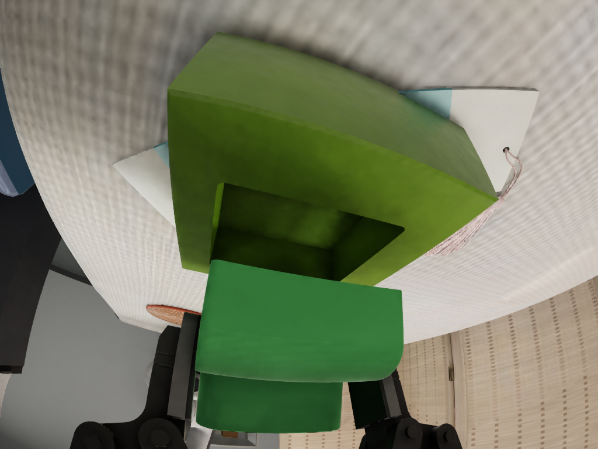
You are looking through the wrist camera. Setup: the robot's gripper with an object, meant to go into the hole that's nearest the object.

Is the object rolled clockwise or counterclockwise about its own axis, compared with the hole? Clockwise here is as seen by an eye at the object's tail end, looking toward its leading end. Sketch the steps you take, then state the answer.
Across its leading end, its midline runs from (207, 285) to (357, 307)
Matched to the hole, that would run from (207, 286) to (358, 307)
So it's rolled about 2° clockwise
So: clockwise
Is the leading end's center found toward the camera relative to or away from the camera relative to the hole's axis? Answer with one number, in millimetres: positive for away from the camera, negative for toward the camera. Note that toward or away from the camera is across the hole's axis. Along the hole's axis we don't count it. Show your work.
Leading end at (288, 299), hole at (291, 251)
Gap along the axis ≈ 18.9 mm
Pushed straight in, it lands at (291, 256)
Its miss has a component of 5.9 px away from the camera
Scale that way ≈ 1.06 px/mm
Offset = 5.9 / 1.06 = 5.6 mm
So: 5.6
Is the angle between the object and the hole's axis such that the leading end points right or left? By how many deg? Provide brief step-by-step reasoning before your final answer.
Leading end at (288, 299)
50 mm back along its center line: (278, 424)
If it were straight, that would be at (279, 426)
The difference has a component of 1.3 px left
At about 2.77 px/mm, that's 1.3 / 2.77 = 0.5 mm
Its tail end leans asin(0.5 / 50) = 1° that way, so its leading end points right
So: right, 1°
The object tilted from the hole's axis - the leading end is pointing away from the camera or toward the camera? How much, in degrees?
toward, 4°
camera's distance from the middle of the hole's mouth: 11.1 cm
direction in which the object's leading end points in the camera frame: [0.06, -0.87, 0.48]
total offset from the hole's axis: 5.6 mm
